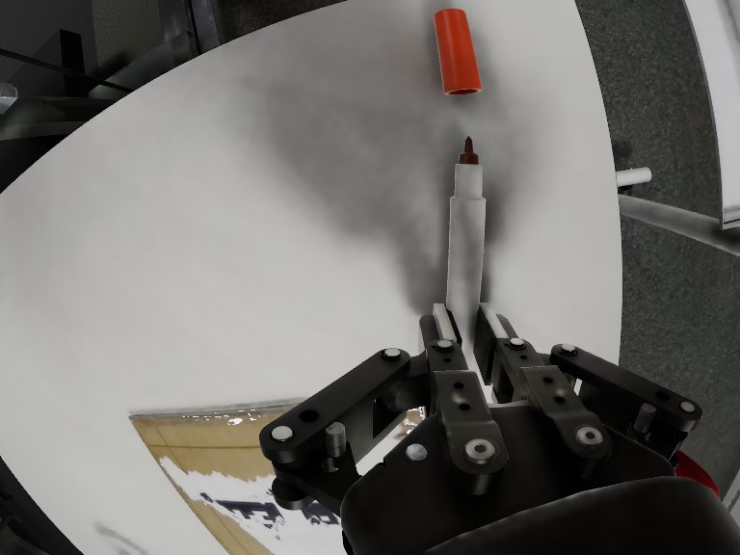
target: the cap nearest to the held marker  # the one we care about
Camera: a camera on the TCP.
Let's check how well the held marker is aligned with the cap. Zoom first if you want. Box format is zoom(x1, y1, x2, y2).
zoom(340, 30, 490, 180)
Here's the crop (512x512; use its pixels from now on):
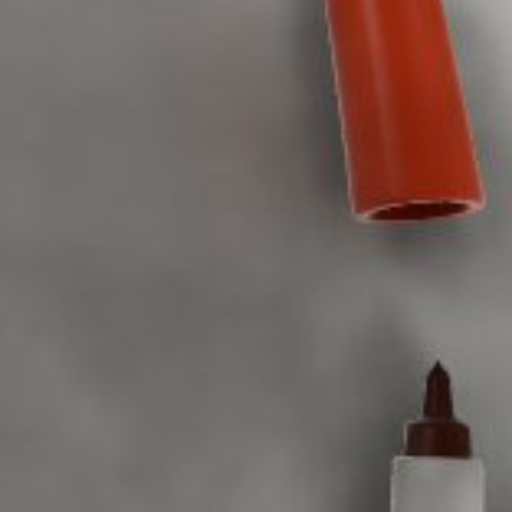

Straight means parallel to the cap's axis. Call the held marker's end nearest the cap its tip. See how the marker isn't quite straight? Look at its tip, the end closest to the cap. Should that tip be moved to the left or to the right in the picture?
Left

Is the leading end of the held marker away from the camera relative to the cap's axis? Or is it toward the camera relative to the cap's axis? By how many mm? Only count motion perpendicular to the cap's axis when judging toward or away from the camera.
Hard to tell from this view: probably between 8 mm toward and 3 mm away. I'd look again from closer, or from another side.

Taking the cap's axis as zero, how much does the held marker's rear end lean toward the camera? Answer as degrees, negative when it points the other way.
2.0
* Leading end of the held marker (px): (438, 360)
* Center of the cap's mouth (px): (419, 211)
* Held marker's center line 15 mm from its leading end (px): (437, 482)
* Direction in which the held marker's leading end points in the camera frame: [-0.02, -0.95, -0.30]
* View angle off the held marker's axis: 85.3 degrees
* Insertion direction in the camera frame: [-0.14, -0.94, -0.30]
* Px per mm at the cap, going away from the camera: 1.3
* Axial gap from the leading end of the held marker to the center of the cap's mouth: 19 mm
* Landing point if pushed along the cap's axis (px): (417, 209)
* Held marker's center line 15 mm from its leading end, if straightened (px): (452, 481)
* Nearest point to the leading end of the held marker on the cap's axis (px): (440, 360)
